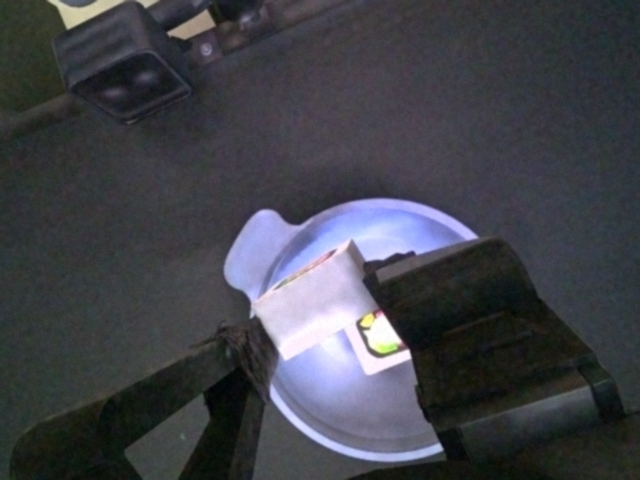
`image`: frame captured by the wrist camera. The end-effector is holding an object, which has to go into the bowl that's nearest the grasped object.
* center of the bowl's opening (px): (380, 335)
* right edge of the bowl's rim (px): (511, 345)
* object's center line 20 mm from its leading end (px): (320, 294)
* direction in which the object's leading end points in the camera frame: [0.13, -0.10, 0.99]
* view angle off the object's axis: 13°
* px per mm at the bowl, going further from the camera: 2.2
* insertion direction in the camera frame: [0.10, -0.12, 0.99]
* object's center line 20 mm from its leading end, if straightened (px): (322, 295)
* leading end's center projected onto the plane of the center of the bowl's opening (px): (329, 276)
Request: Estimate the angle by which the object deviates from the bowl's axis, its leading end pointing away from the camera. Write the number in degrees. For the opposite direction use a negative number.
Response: +1
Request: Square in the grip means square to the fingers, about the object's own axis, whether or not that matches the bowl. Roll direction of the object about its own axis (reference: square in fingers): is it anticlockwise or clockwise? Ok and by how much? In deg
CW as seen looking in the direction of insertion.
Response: 8° anticlockwise
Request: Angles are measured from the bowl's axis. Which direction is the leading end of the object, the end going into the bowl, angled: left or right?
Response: right
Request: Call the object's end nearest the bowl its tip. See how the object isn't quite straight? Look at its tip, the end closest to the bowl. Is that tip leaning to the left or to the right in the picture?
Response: Right
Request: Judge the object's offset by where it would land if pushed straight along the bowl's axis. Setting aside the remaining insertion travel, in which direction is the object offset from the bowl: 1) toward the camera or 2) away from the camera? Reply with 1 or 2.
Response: 1
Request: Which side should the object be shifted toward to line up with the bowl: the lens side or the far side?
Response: the far side
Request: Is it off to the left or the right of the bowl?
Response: left
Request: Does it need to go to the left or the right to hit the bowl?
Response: right
